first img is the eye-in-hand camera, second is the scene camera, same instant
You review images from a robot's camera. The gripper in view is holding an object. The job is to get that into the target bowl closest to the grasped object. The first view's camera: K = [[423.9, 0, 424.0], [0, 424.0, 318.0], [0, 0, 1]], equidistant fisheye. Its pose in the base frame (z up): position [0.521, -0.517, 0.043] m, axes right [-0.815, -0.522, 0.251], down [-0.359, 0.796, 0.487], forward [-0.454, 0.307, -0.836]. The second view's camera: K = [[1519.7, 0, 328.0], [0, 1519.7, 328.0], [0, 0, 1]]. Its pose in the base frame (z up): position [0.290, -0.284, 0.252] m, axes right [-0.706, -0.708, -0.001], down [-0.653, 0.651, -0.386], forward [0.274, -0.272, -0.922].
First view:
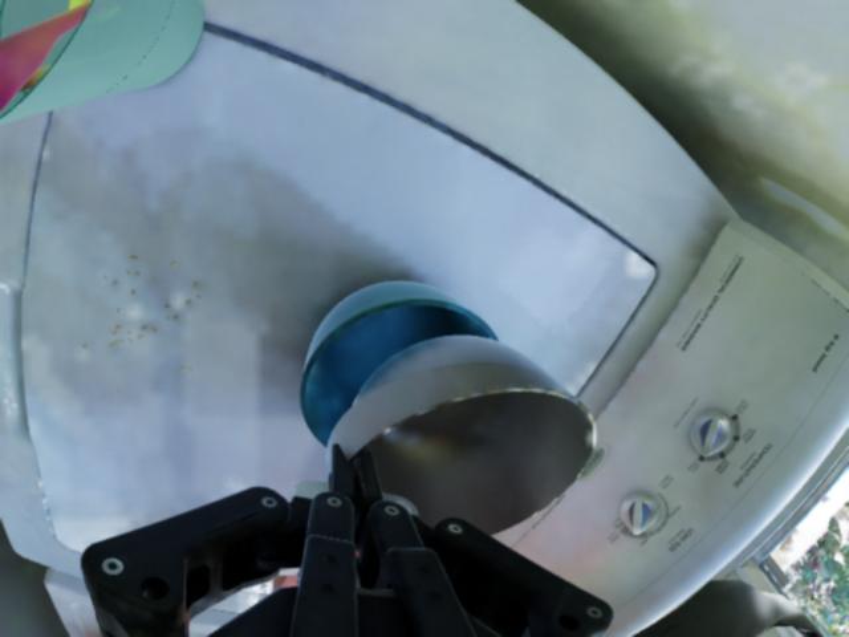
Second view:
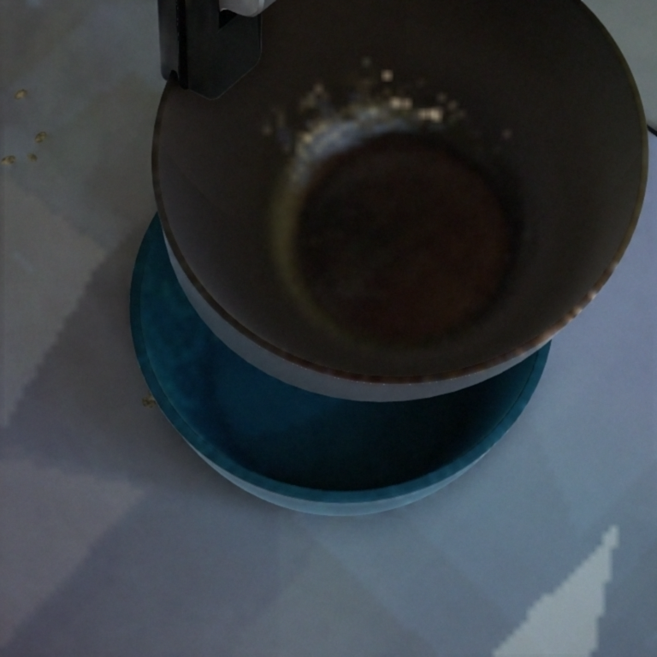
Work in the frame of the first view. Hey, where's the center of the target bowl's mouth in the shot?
(407, 395)
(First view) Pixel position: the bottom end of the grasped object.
(438, 390)
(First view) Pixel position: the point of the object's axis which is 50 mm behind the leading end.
(465, 468)
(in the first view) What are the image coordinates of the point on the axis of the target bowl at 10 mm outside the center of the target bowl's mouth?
(411, 406)
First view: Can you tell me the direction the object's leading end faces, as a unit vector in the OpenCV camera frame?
[-0.21, -0.56, 0.80]
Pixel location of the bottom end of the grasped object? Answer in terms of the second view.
(401, 242)
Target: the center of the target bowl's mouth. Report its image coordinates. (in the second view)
(342, 296)
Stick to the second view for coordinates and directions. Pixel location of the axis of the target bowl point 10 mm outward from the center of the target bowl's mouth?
(342, 281)
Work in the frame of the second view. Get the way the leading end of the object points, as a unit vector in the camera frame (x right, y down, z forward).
[0.06, 0.32, 0.95]
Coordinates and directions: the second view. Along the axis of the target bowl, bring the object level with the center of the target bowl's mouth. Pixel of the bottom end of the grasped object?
(398, 265)
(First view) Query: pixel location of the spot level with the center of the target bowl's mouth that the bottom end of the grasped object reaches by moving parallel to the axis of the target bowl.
(430, 373)
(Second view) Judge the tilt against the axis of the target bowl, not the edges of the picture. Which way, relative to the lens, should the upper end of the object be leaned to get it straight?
Away from the lens
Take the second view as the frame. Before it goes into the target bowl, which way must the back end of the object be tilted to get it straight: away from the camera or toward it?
The back end must be tilted 4° away from the camera.
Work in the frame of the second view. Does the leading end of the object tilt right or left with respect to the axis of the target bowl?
Right
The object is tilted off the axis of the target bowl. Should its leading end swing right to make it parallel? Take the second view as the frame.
No
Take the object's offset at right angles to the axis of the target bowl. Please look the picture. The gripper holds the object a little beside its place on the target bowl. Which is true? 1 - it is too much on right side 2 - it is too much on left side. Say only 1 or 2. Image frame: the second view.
1
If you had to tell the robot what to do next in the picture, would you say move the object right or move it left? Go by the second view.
I'd say move it left.
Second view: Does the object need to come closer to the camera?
Yes.
